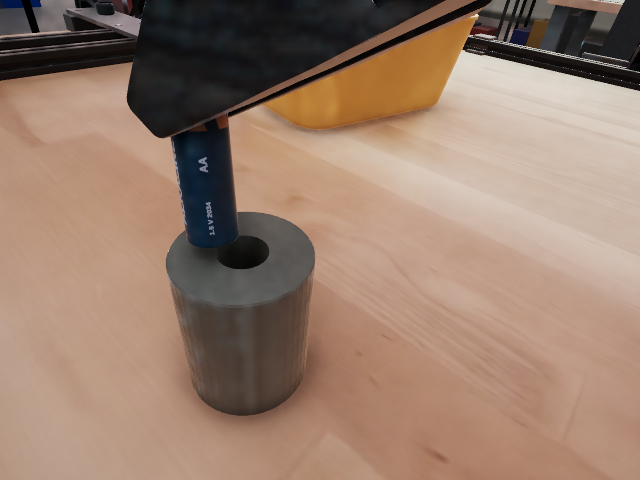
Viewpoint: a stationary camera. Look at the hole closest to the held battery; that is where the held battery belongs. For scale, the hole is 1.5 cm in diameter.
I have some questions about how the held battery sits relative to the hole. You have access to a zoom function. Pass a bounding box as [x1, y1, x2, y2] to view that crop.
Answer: [80, 90, 330, 340]
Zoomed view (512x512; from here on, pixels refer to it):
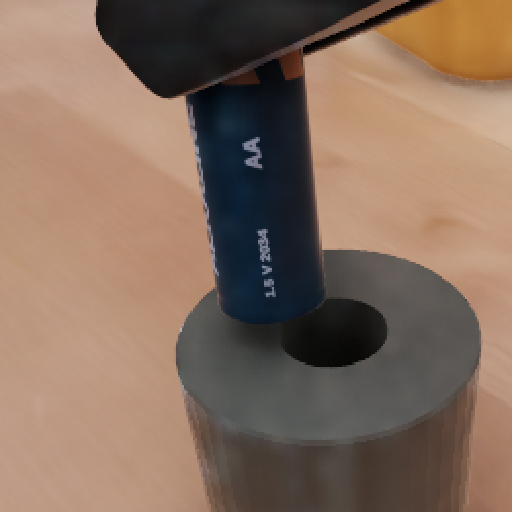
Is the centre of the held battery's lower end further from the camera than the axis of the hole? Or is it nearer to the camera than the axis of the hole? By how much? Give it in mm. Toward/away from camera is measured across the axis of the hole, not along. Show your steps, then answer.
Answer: Lower end at [273, 302], hole at [333, 330]
Gap along the axis ≈ 3.5 mm
Pushed straight in, it lands at [275, 322]
Its miss has a component of 13.6 px further from the camera
Scale that way ≈ 4.54 px/mm
Offset = 13.6 / 4.54 = 3.0 mm
Final answer: further, 3.0 mm
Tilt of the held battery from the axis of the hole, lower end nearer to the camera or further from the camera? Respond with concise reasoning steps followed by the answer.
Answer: Lower end at [273, 302]
20 mm back along its center line: [255, 158]
If it were straight, that would be at [258, 171]
The difference has a component of 16.6 px further from the camera
At about 3.85 px/mm, that's 16.6 / 3.85 = 4.3 mm
Its upper end leans asin(4.3 / 20) = 12° that way, so its lower end points nearer to the camera
Final answer: nearer
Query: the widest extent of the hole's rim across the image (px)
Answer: 110 px
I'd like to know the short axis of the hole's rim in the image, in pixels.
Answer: 69 px
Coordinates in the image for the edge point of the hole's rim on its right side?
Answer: [387, 326]
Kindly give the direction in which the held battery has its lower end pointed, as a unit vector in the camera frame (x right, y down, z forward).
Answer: [0.00, 0.90, 0.44]
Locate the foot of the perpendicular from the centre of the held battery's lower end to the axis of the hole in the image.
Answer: [332, 311]
